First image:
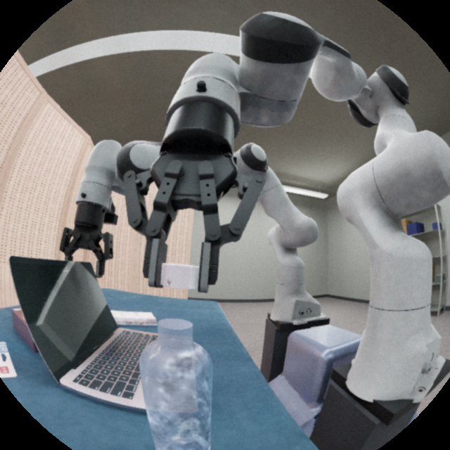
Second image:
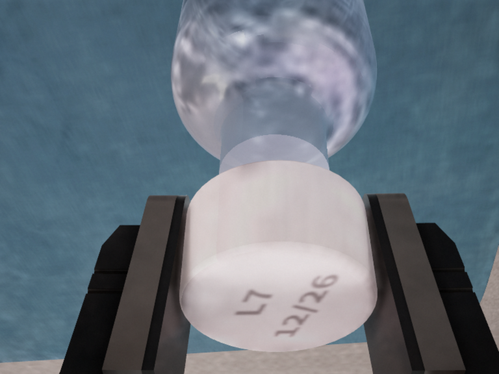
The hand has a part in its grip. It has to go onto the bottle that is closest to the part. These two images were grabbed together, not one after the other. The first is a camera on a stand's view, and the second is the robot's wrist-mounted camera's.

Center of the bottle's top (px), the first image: [175, 323]
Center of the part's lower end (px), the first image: [180, 285]
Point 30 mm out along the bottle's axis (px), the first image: [176, 284]
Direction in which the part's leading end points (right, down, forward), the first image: [-0.07, 0.98, -0.20]
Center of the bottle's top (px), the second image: [274, 176]
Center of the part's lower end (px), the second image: [275, 223]
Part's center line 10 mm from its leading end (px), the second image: [277, 269]
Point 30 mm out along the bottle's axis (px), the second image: [276, 284]
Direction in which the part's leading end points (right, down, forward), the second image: [0.00, -0.73, 0.68]
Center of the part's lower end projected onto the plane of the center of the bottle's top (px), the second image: [273, 125]
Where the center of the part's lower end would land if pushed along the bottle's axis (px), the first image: [179, 318]

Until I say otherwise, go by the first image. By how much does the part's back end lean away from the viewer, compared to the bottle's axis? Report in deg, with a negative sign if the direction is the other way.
-0.7

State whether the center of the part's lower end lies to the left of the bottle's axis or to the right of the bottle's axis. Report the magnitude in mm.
2.9 mm right

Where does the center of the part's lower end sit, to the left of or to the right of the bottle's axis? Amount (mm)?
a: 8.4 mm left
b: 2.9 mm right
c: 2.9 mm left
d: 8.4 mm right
b

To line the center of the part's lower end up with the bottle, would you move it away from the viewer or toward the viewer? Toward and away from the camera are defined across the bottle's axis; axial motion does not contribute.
Toward

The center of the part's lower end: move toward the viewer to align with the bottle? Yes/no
Yes

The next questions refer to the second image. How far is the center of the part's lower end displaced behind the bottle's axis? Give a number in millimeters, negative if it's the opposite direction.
-15.6

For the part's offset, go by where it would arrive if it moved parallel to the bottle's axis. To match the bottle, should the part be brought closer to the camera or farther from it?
Farther
